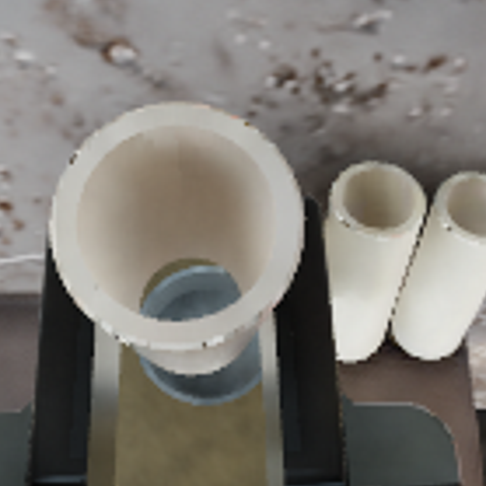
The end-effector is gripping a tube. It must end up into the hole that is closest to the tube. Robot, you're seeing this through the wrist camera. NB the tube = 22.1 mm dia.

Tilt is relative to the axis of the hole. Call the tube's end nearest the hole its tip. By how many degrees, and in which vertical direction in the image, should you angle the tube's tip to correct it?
7.0° down
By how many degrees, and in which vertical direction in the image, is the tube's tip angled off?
7.0° up
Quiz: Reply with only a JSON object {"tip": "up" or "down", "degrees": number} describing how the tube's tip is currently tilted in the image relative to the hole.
{"tip": "up", "degrees": 7.0}
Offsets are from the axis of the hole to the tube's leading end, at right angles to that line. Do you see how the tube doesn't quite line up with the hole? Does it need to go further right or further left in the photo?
It needs to go further right.
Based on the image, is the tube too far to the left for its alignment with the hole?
Yes
